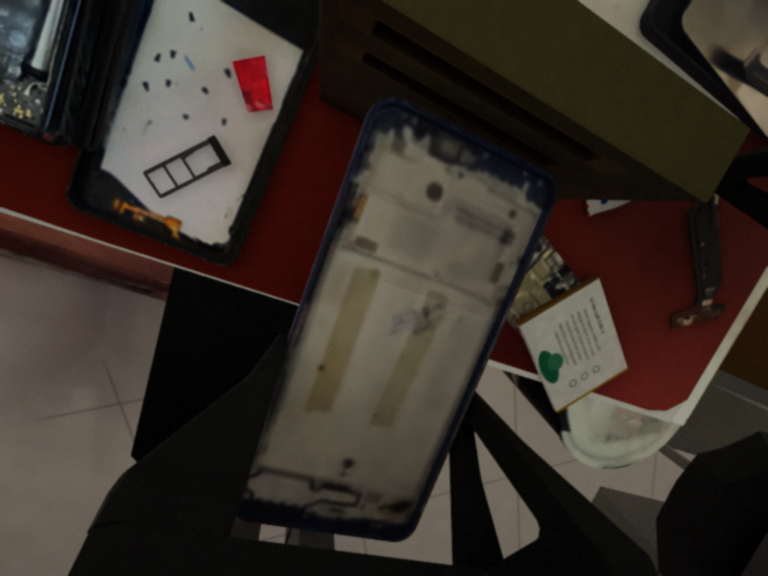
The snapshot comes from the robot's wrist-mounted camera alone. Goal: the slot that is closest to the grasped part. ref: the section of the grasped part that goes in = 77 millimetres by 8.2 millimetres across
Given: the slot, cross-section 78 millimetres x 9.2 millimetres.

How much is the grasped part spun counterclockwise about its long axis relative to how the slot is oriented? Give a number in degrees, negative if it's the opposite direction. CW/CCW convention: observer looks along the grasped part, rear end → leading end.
-1
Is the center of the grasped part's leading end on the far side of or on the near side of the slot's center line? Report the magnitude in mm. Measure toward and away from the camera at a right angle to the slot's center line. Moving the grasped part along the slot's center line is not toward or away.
Far side, 2 mm
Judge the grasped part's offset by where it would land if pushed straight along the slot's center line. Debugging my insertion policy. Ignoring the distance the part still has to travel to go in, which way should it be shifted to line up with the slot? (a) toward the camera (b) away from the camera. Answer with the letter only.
a
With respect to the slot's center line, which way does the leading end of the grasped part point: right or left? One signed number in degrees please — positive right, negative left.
-3
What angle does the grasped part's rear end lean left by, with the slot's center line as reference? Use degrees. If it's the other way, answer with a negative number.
-3
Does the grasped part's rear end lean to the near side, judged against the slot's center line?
Yes
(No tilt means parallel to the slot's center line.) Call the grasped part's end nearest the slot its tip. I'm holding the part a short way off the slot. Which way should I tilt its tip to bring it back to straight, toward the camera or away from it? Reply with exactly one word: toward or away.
toward
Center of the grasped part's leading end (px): (476, 138)
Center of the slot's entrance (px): (465, 115)
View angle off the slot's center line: 71°
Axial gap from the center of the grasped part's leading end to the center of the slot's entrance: 5 mm
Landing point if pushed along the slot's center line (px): (482, 124)
